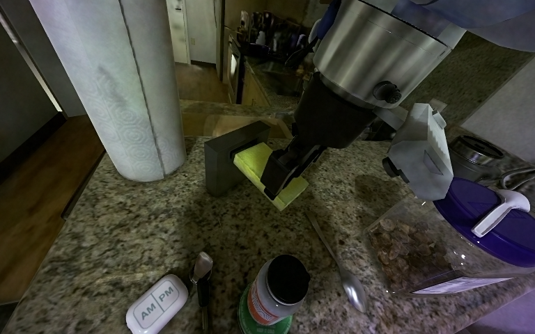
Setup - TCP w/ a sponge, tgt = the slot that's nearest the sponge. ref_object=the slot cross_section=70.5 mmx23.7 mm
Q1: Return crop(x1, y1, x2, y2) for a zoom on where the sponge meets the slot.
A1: crop(190, 80, 340, 230)
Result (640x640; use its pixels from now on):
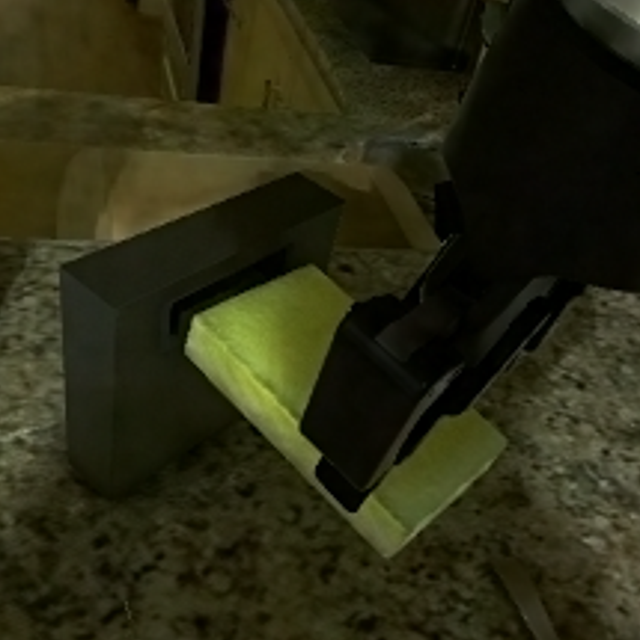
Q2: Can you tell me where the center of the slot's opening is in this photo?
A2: (230, 294)
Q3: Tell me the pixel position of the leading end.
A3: (248, 303)
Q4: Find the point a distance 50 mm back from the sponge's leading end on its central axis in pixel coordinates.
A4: (331, 382)
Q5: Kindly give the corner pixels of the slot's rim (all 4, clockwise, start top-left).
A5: (171, 303), (288, 246), (279, 287), (167, 347)
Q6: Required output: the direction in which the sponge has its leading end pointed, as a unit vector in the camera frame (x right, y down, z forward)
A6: [-0.69, -0.66, 0.29]
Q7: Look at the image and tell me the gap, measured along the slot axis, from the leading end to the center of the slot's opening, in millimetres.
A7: 15 mm
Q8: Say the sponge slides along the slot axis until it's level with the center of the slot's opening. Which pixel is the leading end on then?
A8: (223, 285)
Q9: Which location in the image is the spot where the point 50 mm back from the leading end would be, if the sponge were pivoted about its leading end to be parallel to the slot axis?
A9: (340, 368)
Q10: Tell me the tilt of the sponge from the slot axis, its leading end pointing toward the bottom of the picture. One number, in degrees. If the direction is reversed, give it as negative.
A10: -8
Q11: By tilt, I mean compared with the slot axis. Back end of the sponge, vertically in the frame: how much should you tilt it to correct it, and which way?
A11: 8°, up
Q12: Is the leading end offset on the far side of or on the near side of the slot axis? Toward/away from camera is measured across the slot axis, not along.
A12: near side
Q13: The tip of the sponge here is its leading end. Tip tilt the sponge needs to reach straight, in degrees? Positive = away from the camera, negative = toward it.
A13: +4°
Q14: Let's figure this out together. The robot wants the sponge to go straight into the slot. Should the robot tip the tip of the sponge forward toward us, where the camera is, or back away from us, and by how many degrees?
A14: Back away from us, 4 degrees.
